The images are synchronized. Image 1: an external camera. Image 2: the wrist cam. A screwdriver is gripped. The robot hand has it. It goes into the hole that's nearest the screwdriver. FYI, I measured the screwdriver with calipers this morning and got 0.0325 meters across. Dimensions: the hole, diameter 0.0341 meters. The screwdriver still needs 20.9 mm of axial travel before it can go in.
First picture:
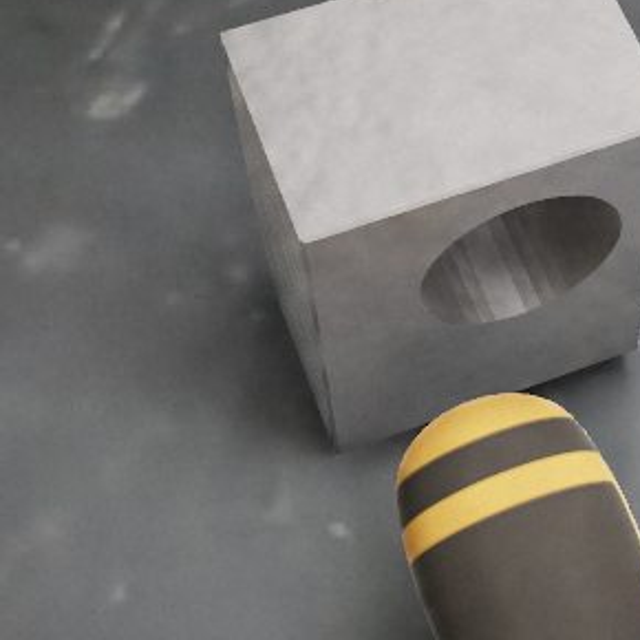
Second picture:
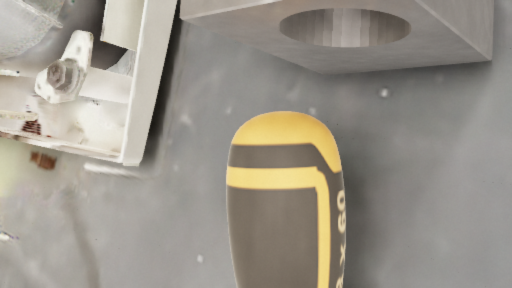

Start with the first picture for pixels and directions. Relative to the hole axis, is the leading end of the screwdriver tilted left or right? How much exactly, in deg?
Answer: Right, 2°
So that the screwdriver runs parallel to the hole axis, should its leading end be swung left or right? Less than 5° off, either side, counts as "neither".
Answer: neither
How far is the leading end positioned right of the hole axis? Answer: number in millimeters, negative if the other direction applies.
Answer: -16.3
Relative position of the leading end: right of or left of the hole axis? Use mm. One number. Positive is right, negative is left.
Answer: -16.3
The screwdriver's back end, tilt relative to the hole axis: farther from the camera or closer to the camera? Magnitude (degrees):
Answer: Farther, 9°
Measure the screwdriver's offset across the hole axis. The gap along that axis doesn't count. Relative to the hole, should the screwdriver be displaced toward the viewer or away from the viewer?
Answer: Away from the viewer
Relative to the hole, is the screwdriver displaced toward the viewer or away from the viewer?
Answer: Toward the viewer
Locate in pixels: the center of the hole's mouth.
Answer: [521, 262]
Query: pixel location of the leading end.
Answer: [467, 407]
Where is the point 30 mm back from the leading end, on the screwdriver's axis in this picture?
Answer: [541, 600]
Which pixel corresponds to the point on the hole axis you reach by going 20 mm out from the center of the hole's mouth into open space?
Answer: [571, 370]
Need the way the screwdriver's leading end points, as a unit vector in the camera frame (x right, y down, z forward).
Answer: [-0.37, -0.87, 0.33]
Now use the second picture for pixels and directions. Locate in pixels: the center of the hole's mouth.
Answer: [343, 29]
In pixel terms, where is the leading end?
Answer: [281, 111]
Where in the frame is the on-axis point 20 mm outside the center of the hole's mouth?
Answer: [339, 106]
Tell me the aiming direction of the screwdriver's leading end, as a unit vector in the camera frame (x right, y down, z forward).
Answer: [-0.03, -1.00, -0.05]
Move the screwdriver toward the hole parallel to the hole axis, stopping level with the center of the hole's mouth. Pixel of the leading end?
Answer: [285, 36]
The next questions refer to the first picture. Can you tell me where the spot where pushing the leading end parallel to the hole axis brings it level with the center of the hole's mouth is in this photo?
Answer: [418, 291]
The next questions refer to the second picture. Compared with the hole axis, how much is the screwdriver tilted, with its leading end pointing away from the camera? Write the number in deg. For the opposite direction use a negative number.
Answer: -8
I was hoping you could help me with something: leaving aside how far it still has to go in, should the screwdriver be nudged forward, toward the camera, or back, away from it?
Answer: forward
